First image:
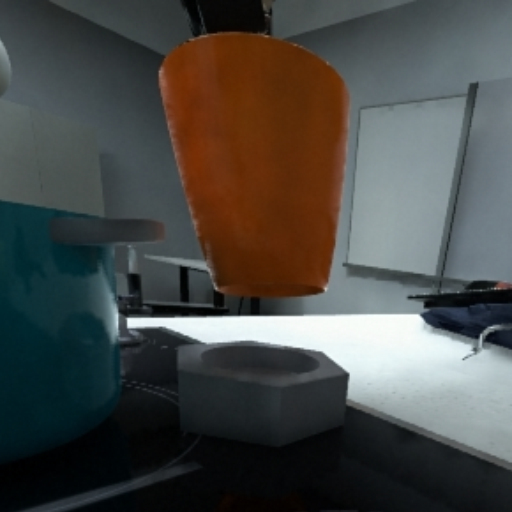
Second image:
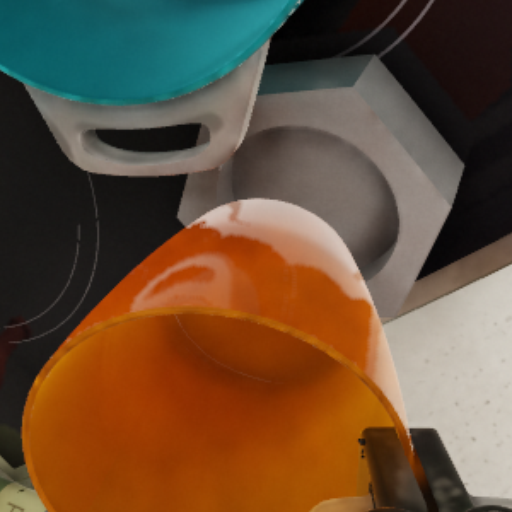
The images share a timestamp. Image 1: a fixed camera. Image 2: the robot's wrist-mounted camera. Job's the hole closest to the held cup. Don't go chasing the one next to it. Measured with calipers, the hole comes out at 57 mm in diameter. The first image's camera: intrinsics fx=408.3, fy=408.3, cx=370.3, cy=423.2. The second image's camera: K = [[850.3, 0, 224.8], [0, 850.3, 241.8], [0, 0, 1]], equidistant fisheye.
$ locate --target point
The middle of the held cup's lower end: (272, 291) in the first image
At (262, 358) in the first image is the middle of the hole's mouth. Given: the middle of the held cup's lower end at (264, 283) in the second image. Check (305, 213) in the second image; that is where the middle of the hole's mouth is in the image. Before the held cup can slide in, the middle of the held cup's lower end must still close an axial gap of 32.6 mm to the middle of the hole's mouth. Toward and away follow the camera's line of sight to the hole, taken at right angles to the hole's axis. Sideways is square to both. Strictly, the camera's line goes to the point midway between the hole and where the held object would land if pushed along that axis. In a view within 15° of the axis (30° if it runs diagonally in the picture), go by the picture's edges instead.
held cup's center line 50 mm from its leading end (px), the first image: (264, 173)
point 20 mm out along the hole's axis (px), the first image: (263, 317)
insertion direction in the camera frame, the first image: [-0.13, 0.92, 0.36]
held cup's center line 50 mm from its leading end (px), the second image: (234, 393)
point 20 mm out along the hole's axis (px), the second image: (283, 248)
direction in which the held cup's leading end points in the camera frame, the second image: [0.17, -0.44, 0.88]
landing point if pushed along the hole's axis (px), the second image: (300, 223)
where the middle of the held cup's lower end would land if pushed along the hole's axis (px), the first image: (269, 360)

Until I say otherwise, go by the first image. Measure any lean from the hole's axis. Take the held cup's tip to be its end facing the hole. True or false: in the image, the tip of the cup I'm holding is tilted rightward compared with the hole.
True

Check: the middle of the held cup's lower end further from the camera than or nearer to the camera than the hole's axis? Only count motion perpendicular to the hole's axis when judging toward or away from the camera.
nearer

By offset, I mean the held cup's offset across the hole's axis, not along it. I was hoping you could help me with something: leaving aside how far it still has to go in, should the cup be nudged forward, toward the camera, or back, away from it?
back

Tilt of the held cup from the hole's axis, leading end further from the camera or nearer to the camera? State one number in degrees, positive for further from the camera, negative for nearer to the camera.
-12

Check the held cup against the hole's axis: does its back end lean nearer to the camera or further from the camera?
further

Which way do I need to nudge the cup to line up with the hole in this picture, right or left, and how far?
Left, 3.5 mm

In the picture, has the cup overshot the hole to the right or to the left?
It has overshot to the right.

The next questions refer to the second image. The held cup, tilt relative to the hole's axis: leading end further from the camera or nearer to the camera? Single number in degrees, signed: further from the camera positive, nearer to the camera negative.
11

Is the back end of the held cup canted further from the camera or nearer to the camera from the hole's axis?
nearer
